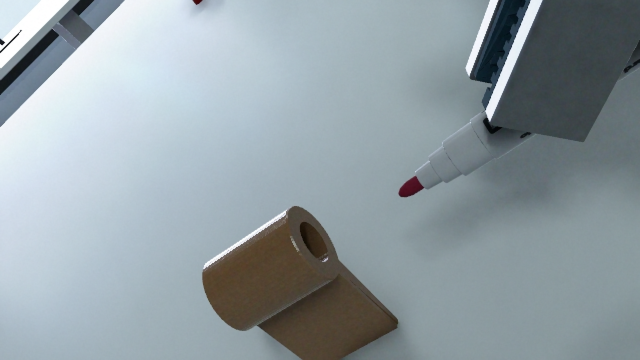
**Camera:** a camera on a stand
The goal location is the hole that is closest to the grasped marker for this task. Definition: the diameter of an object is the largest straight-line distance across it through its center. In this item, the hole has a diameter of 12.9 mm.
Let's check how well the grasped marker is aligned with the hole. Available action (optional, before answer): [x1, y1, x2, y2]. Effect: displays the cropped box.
[240, 50, 540, 350]
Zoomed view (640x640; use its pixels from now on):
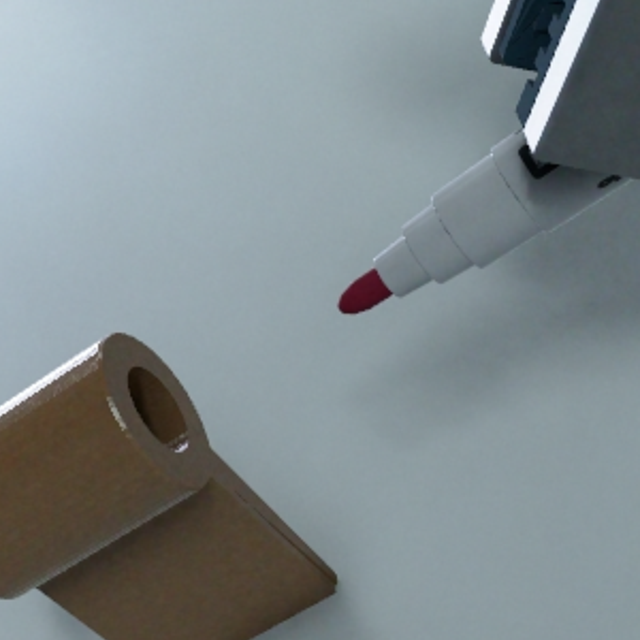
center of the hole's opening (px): (158, 408)
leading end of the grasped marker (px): (340, 309)
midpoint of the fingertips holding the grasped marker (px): (602, 107)
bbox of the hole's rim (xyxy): [127, 366, 188, 451]
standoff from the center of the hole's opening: 28 mm
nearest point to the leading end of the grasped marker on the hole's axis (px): (331, 299)
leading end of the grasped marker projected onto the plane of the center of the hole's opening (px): (166, 417)
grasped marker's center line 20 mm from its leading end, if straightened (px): (475, 225)
